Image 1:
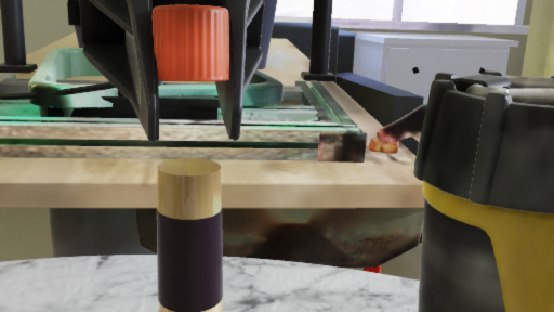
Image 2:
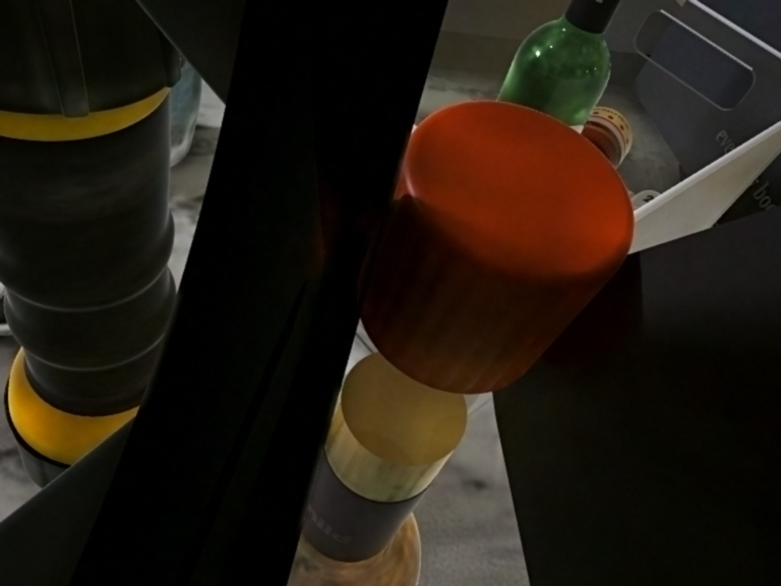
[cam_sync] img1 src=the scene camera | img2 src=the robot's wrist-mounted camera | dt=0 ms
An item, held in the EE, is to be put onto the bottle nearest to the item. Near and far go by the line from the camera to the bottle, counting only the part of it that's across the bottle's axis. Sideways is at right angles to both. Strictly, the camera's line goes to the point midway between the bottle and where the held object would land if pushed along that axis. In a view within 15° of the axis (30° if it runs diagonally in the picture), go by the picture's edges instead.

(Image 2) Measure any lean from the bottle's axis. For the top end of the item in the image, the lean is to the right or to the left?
right

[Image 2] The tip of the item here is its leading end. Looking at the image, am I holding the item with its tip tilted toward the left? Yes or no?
Yes

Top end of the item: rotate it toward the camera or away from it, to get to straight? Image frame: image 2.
Away

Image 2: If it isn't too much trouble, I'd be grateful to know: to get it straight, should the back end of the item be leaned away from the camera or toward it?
Away

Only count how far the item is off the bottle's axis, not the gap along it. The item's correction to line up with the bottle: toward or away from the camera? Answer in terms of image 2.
Away
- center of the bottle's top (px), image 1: x=189, y=166
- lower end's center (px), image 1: x=192, y=79
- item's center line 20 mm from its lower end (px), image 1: x=190, y=14
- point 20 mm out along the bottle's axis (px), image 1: x=189, y=105
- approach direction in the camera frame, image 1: [-0.04, 0.96, 0.26]
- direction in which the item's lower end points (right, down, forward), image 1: [0.00, 0.98, 0.18]
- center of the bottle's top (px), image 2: x=405, y=403
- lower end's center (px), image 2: x=451, y=305
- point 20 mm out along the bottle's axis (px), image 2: x=443, y=330
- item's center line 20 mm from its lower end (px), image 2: x=517, y=193
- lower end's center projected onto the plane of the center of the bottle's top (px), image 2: x=396, y=413
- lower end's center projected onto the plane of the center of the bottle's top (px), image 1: x=192, y=164
